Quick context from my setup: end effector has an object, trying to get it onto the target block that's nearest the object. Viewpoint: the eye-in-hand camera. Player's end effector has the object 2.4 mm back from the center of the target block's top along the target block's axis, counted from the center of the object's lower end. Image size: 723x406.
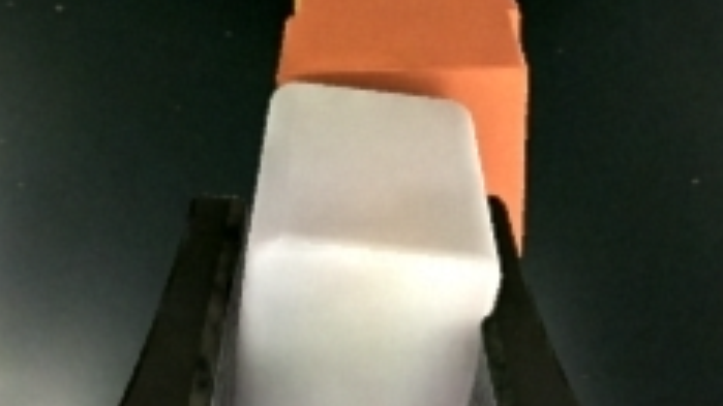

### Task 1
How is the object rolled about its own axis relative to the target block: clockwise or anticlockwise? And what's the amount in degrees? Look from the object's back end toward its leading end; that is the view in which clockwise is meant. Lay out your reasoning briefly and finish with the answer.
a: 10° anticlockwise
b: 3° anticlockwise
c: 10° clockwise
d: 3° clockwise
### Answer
Across its leading end, its midline runs from [262, 177] to [453, 198]
Matched to the target block, that would run from [261, 191] to [455, 184]
So it's rolled about 10° clockwise
Final answer: c
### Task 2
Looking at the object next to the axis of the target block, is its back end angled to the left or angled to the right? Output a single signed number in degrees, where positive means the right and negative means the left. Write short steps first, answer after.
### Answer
Leading end at [358, 188]
30 mm back along its center line: [357, 360]
If it were straight, that would be at [354, 360]
The difference has a component of 2.9 px to the right
At about 9.25 px/mm, that's 2.9 / 9.25 = 0.3 mm
Its back end leans asin(0.3 / 30) = 1° that way, so its leading end points to the left
Final answer: 1
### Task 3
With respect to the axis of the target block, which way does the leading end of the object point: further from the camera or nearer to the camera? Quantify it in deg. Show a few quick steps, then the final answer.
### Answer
If it were straight, the object would be seen about 37° from end-on
It's seen about 37° from end-on
Its back end leans 37 - 37 = 0°
Final answer: 0°
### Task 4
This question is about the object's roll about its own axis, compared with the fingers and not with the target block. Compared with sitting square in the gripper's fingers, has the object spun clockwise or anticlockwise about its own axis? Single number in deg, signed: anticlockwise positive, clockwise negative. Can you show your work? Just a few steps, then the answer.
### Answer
Across its leading end, its midline runs from [262, 177] to [453, 198]
Square in the fingers, that would run from [261, 189] to [455, 186]
So it's rolled about 9° clockwise
Final answer: -9
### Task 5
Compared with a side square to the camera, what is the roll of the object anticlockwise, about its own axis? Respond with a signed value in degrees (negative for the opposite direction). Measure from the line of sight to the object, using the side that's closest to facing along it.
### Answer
-7
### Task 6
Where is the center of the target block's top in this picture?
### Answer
[404, 178]
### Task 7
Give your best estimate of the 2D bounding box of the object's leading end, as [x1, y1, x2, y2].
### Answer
[251, 74, 475, 289]
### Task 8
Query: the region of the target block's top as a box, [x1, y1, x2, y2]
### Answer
[274, 64, 529, 280]
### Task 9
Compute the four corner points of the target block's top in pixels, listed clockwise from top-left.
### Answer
[274, 71], [529, 64], [522, 274], [293, 280]
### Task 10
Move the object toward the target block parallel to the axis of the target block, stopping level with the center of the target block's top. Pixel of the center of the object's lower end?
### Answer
[358, 177]
